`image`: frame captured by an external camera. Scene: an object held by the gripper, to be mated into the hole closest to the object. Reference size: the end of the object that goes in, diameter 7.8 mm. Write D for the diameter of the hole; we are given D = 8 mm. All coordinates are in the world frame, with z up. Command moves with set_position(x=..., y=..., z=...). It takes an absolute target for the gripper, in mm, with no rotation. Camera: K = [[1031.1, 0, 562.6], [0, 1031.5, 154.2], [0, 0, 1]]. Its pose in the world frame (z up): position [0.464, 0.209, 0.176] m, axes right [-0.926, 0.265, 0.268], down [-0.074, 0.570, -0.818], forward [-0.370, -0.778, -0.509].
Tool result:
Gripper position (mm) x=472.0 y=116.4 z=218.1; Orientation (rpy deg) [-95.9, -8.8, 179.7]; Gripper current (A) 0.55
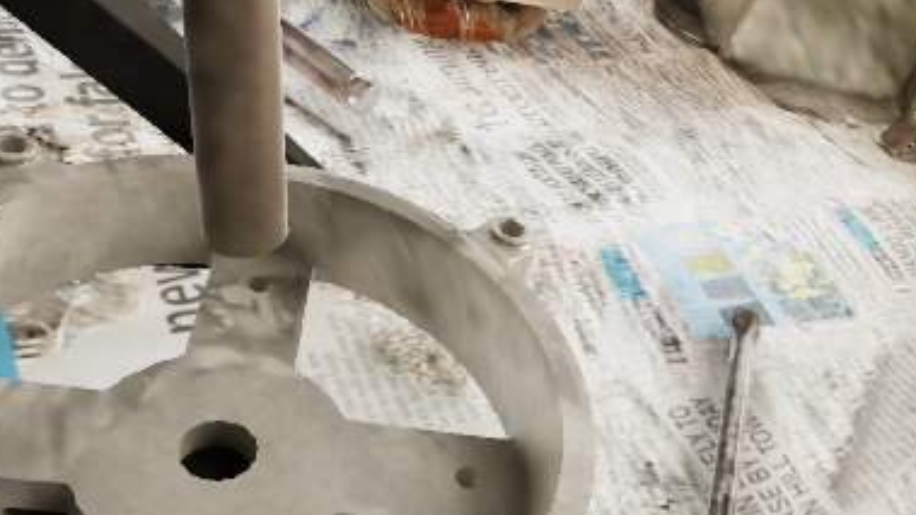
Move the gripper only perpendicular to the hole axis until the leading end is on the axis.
set_position(x=471.6, y=116.5, z=218.1)
